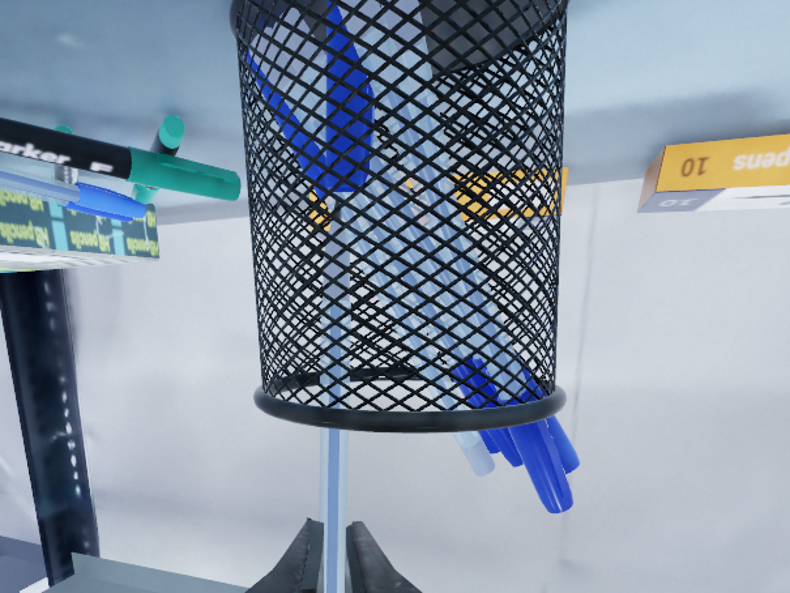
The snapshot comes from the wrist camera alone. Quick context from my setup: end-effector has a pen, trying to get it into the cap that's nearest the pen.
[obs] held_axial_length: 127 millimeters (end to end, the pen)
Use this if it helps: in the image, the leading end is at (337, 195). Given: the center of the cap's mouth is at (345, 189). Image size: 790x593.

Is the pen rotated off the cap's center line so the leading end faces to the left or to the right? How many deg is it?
1° right

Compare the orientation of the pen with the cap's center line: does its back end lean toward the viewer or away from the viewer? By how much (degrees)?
12° toward

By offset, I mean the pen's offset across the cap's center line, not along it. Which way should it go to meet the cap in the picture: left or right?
Right

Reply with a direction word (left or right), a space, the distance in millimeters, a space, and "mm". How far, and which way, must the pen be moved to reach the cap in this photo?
right 2 mm

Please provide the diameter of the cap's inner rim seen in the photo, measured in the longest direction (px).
31

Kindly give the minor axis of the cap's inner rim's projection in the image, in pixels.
5

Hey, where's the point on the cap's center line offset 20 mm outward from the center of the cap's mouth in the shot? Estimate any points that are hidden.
(344, 278)

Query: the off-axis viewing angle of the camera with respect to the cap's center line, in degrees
81

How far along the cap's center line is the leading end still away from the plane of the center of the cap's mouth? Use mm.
1 mm

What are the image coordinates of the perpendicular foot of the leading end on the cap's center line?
(345, 195)

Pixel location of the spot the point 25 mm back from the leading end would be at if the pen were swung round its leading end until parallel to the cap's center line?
(337, 305)

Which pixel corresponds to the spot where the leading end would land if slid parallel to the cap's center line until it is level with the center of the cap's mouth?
(337, 189)
